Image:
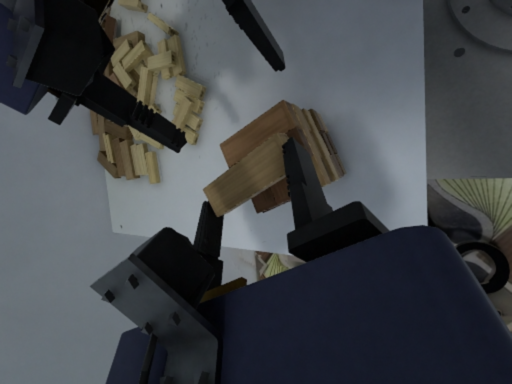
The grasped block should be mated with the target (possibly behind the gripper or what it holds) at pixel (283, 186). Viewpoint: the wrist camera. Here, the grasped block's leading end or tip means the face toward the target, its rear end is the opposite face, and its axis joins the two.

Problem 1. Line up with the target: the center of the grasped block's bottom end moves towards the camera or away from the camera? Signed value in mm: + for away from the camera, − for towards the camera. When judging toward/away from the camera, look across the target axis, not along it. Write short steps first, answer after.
Leading end at (254, 177), target at (283, 186)
Gap along the axis ≈ 39.8 mm
Pushed straight on, it lands at (280, 174)
Its miss has a component of 0.6 px away from the camera
Scale that way ≈ 1.14 px/mm
Offset = 0.6 / 1.14 = 0.5 mm
Answer: -0.5

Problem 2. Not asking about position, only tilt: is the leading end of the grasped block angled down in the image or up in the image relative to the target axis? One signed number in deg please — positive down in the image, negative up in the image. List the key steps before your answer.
Leading end at (254, 177)
10 mm back along its center line: (246, 178)
If it were straight, that would be at (245, 177)
The difference has a component of 1.0 px down in the image
At about 1.62 px/mm, that's 1.0 / 1.62 = 0.6 mm
Its rear end leans asin(0.6 / 10) = 3° that way, so its leading end points up in the image
Answer: -3

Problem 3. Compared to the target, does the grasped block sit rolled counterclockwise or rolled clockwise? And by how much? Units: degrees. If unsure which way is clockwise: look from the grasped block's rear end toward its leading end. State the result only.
6° counterclockwise

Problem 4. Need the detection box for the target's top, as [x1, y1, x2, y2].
[266, 167, 300, 205]

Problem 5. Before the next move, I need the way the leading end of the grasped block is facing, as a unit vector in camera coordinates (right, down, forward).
[0.50, -0.17, 0.85]

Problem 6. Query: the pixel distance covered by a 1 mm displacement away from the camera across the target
1.1

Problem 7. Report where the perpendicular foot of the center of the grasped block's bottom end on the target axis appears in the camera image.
(257, 192)
